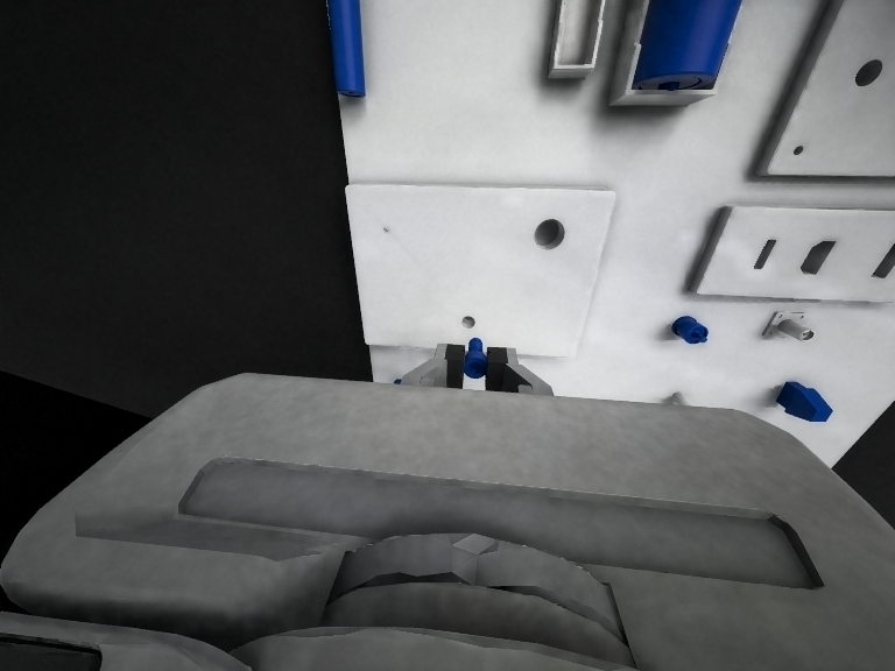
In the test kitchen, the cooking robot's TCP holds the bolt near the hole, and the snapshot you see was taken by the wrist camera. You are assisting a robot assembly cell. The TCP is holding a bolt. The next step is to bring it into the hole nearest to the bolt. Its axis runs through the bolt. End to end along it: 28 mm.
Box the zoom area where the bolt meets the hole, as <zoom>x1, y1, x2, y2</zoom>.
<zoom>410, 280, 530, 400</zoom>
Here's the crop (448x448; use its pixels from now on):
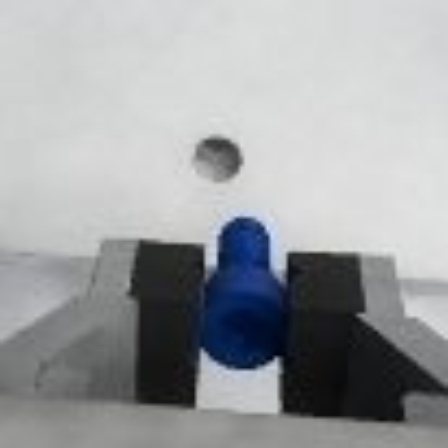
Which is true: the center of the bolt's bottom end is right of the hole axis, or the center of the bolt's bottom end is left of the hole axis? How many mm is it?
Right, 5.5 mm
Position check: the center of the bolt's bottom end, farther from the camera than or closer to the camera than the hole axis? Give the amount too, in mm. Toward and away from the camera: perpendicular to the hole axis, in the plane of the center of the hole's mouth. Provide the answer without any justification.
Closer, 0.4 mm
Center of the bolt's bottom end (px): (244, 239)
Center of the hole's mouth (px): (216, 160)
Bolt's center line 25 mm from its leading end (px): (242, 319)
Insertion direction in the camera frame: [0.10, -0.46, 0.88]
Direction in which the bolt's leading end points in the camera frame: [0.10, -0.41, 0.91]
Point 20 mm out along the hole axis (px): (212, 211)
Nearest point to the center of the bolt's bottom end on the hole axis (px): (209, 239)
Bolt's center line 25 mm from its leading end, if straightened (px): (241, 328)
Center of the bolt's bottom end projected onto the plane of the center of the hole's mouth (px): (247, 160)
